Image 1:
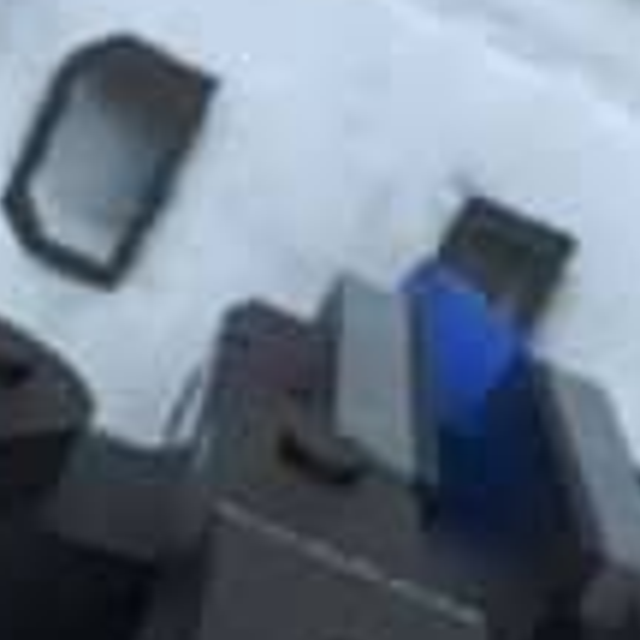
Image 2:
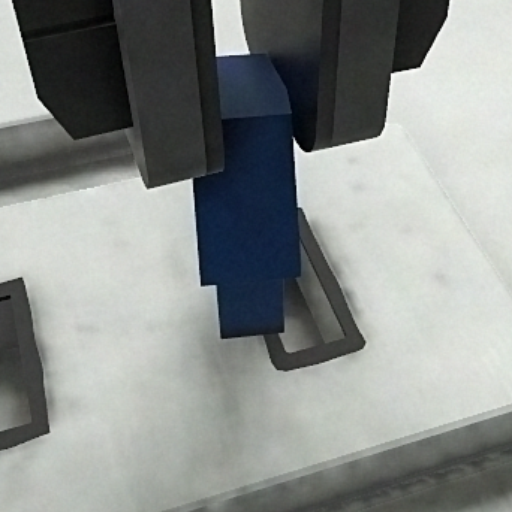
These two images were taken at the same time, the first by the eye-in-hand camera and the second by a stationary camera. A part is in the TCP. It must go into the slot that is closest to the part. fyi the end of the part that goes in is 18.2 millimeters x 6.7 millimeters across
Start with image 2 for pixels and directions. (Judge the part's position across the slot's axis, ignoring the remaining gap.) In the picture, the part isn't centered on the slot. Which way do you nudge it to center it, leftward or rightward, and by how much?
Rightward, 5.3 mm

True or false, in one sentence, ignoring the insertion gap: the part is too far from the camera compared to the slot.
False, it is not too far from the camera.

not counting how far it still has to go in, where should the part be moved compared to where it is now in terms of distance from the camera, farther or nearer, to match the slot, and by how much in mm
farther, 4.5 mm

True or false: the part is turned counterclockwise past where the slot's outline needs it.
False

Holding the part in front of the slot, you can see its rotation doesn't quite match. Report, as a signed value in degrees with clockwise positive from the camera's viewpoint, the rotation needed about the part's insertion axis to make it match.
-12 degrees
